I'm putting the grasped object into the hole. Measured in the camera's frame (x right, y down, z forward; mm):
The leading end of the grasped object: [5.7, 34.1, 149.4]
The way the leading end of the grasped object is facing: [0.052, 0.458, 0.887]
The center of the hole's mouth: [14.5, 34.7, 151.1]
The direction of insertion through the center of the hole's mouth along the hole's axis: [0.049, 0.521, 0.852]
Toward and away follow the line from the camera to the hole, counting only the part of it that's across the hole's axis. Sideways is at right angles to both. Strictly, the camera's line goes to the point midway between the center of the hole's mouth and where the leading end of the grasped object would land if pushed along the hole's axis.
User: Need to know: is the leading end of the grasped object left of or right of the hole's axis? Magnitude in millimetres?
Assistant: left, 9 mm
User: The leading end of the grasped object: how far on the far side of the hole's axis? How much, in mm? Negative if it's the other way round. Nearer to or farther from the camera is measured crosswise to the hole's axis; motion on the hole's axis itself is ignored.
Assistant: -1
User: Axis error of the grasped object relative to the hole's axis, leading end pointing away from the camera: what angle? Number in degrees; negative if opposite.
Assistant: 4
